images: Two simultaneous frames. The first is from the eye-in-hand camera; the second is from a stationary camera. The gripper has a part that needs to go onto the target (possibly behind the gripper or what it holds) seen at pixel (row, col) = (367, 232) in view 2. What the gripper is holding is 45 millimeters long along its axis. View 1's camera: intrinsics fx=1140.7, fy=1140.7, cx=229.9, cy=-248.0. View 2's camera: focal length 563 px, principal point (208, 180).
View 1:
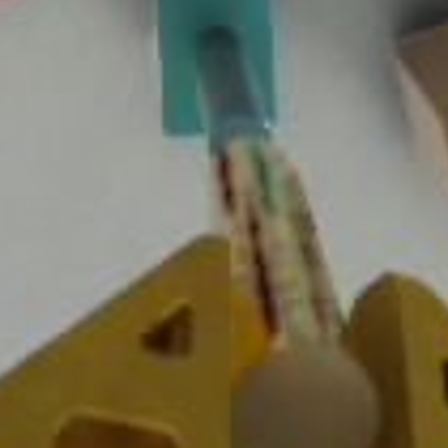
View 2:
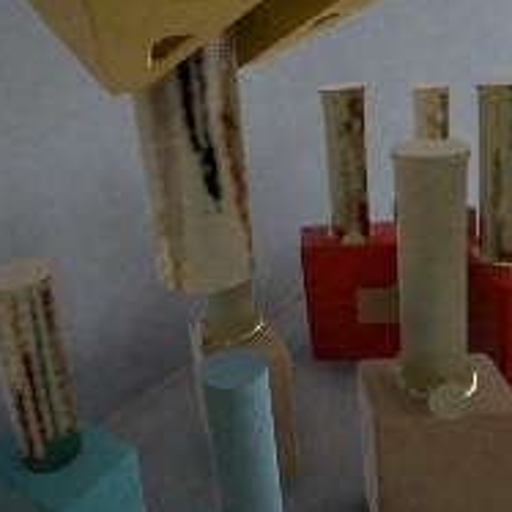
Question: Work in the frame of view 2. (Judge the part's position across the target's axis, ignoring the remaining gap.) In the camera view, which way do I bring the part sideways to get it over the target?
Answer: To the right
